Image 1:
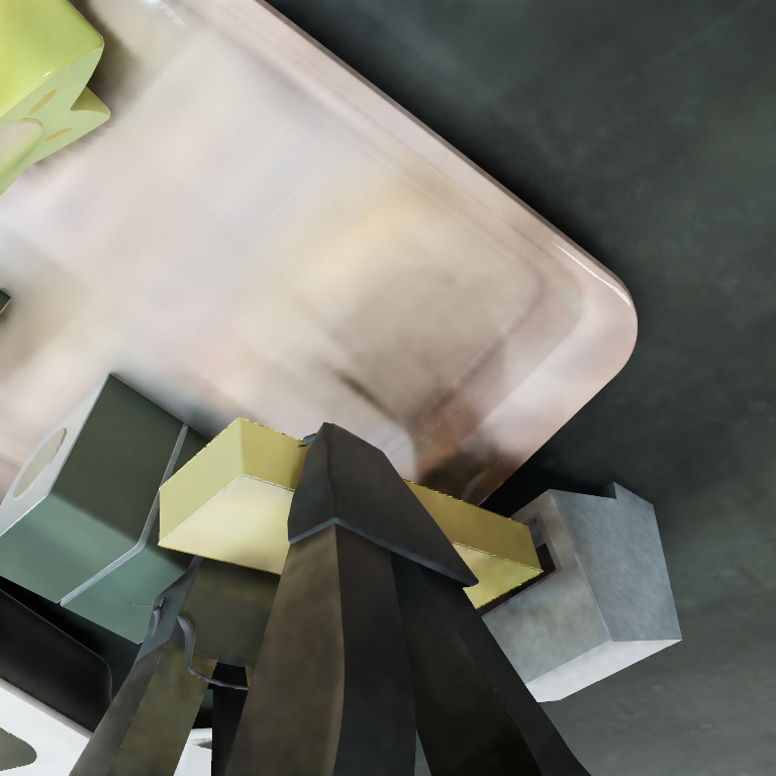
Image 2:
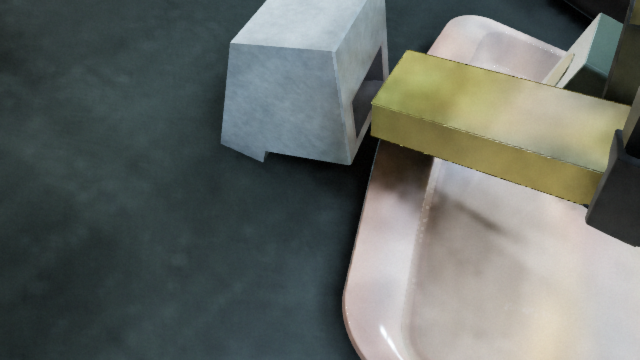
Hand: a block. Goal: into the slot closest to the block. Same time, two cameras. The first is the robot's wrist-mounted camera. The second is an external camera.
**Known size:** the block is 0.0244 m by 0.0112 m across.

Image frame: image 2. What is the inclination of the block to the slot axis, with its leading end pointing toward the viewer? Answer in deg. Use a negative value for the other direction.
-1

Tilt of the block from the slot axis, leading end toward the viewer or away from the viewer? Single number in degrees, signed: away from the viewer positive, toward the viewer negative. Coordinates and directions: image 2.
1

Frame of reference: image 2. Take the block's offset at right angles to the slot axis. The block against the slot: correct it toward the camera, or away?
away

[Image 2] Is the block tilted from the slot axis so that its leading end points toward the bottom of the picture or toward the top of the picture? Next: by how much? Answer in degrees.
up, 9°

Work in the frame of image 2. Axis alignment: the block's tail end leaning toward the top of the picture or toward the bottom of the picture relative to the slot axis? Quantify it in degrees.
down, 9°

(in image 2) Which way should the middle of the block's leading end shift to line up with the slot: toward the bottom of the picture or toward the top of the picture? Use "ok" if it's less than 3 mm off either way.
ok

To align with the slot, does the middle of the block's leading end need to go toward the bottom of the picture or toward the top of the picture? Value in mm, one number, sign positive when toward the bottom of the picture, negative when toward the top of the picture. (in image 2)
0
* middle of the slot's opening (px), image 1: (506, 569)
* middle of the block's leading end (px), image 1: (495, 572)
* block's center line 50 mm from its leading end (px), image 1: (321, 520)
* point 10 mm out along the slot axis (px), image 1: (475, 567)
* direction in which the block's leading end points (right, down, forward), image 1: [0.72, 0.33, 0.61]
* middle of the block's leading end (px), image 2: (388, 91)
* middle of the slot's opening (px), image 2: (369, 91)
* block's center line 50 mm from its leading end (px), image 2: (591, 150)
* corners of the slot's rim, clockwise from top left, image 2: (381, 44), (383, 81), (356, 139), (351, 102)
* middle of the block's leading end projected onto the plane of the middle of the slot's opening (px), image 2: (367, 89)
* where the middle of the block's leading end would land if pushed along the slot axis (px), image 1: (512, 573)

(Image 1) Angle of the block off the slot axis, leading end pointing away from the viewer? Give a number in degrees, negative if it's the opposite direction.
3

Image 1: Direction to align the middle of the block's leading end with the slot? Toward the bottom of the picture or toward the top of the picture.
up

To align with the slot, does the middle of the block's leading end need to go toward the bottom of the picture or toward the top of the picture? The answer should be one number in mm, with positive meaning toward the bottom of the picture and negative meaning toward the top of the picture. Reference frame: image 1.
-1
